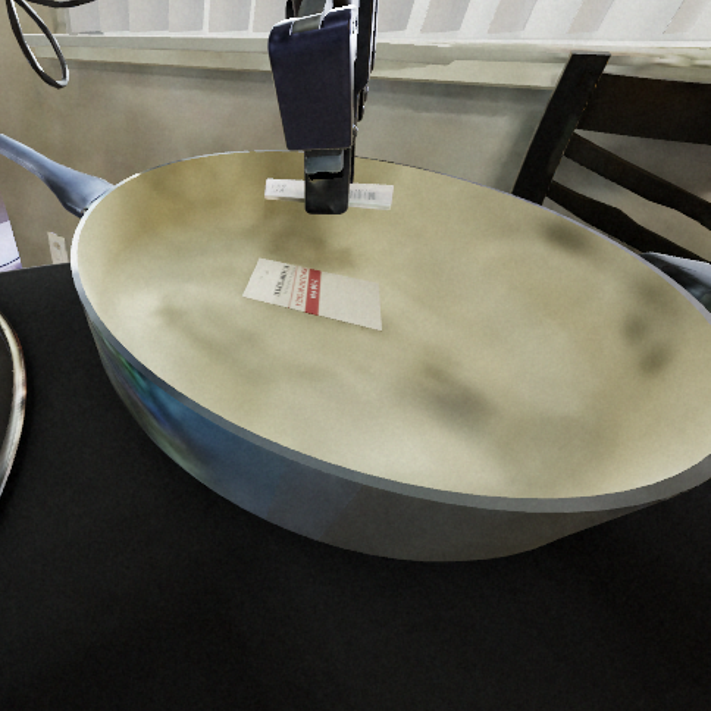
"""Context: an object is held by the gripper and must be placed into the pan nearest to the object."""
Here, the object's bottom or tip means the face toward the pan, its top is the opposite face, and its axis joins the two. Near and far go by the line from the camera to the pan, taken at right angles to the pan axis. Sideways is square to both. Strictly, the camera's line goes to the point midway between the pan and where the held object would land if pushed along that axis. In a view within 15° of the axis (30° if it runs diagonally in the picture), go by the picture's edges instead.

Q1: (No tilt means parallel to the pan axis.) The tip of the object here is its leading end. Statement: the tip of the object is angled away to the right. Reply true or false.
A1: true

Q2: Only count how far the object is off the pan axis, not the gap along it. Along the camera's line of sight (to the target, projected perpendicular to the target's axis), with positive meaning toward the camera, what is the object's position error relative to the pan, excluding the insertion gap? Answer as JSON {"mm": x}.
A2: {"mm": -28.3}

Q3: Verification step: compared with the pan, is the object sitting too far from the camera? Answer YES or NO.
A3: YES

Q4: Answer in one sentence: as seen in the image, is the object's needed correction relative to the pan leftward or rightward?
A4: Its needed correction is rightward.

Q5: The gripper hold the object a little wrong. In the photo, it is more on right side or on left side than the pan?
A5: Left side
